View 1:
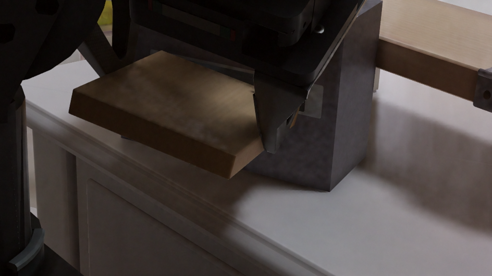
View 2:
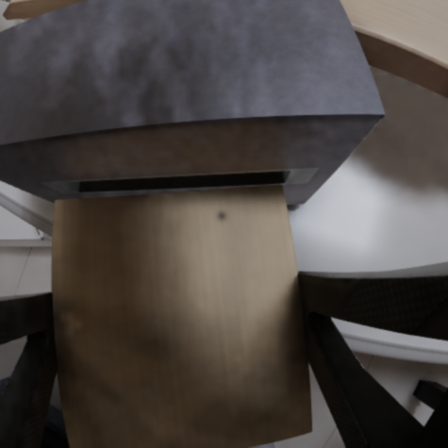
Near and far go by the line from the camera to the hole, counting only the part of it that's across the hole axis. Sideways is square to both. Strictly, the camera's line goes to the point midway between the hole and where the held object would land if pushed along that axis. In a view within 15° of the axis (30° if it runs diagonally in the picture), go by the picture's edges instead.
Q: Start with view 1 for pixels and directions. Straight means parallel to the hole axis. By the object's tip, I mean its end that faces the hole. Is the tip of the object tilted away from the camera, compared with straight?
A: Yes
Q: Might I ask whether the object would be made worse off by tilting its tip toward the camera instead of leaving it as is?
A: No
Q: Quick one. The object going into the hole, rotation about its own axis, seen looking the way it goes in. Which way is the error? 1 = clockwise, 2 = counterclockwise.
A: 1
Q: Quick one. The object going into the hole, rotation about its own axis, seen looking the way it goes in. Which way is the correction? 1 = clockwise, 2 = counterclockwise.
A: 2
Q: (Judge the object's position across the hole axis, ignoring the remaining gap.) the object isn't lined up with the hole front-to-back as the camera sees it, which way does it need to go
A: forward, toward the camera
